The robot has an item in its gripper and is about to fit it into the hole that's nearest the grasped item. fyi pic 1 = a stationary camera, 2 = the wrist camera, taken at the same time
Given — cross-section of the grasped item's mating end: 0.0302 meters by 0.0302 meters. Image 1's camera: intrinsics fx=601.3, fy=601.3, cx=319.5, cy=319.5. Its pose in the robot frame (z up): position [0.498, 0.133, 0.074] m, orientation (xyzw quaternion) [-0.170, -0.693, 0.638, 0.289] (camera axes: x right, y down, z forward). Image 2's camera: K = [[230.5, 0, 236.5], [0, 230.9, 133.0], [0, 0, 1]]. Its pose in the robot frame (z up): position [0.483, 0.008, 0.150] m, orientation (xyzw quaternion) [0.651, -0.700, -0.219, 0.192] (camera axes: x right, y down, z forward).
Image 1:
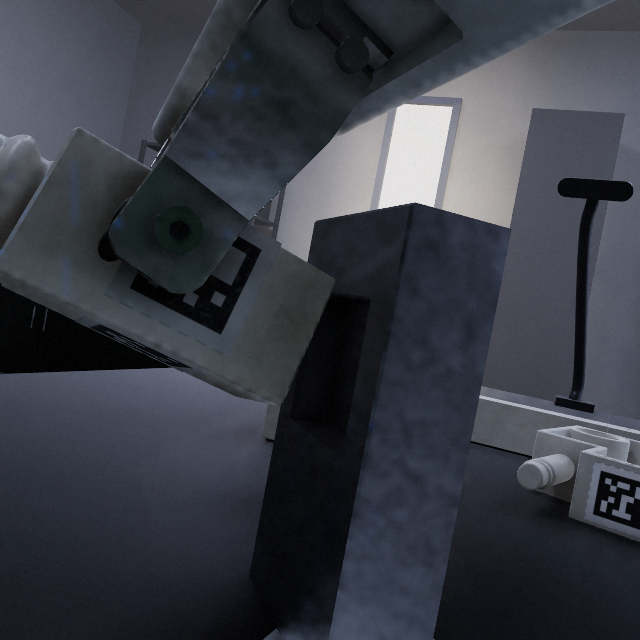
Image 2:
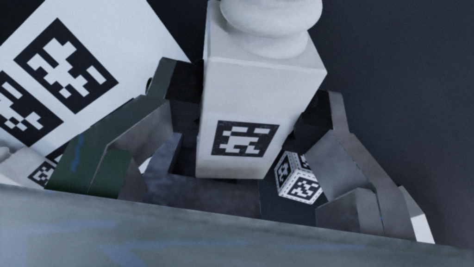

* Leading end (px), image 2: [228, 150]
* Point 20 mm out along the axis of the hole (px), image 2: [214, 121]

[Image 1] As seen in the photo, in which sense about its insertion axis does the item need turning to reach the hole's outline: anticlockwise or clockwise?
clockwise

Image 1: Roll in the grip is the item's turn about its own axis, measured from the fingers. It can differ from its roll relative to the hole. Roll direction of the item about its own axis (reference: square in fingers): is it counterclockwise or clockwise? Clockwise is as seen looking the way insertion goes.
Counterclockwise
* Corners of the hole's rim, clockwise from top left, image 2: [182, 131], [240, 141], [240, 184], [166, 173]
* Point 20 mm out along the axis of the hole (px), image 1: [240, 351]
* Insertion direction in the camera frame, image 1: [0.91, 0.16, 0.38]
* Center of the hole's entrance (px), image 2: [208, 155]
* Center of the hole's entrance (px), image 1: [325, 364]

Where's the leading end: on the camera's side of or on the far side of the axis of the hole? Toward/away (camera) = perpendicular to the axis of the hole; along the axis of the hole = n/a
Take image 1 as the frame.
Far side

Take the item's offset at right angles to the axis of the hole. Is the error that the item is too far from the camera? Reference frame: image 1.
Yes
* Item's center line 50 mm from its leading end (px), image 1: [79, 234]
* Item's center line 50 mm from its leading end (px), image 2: [254, 60]
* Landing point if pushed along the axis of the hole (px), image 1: [314, 347]

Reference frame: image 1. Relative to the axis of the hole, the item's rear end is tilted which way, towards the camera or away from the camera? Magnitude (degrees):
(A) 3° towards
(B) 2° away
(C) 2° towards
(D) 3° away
C

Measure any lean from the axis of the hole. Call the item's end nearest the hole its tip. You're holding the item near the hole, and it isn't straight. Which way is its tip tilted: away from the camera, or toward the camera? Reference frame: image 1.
away

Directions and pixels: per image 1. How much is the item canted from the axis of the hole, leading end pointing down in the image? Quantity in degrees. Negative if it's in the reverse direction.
18
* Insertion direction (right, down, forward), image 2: [-0.20, 0.81, 0.55]
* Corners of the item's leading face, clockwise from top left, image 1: [286, 292], [338, 279], [282, 407], [237, 397]

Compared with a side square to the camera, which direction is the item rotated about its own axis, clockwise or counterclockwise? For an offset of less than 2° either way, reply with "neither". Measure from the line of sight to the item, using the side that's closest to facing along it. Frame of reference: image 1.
Counterclockwise
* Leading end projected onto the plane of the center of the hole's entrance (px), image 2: [225, 161]
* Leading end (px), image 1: [284, 342]
